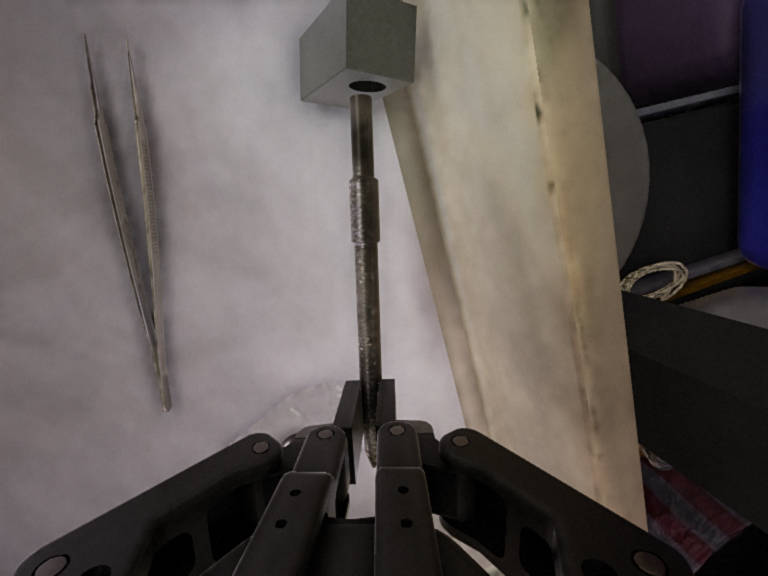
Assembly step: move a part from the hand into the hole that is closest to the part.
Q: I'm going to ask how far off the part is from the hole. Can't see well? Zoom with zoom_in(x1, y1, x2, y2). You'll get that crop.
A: zoom_in(290, 70, 420, 200)
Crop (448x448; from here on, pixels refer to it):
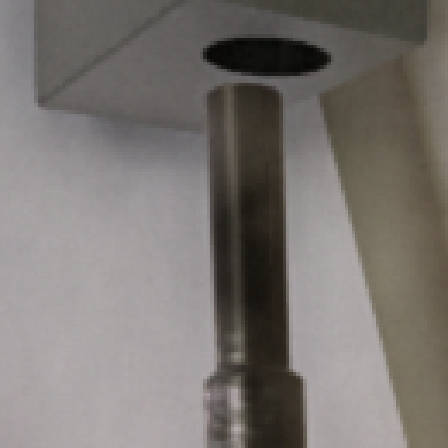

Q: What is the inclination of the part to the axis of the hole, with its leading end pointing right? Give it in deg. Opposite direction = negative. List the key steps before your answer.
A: Leading end at [243, 95]
30 mm back along its center line: [253, 380]
If it were straight, that would be at [240, 382]
The difference has a component of 13.4 px right
At about 8.9 px/mm, that's 13.4 / 8.9 = 1.5 mm
Its rear end leans asin(1.5 / 30) = 3° that way, so its leading end points left
Answer: -3

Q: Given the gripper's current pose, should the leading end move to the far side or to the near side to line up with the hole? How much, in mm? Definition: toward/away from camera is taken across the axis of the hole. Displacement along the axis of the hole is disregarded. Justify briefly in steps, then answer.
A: Leading end at [243, 95], hole at [266, 57]
Gap along the axis ≈ 4.3 mm
Pushed straight in, it lands at [244, 52]
Its miss has a component of 4.1 px to the near side
Scale that way ≈ 2.84 px/mm
Offset = 4.1 / 2.84 = 1.4 mm
Answer: Far side, 1.4 mm
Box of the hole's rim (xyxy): [202, 36, 330, 76]
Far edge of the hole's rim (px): [266, 76]
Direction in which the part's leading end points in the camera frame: [-0.03, -0.99, -0.14]
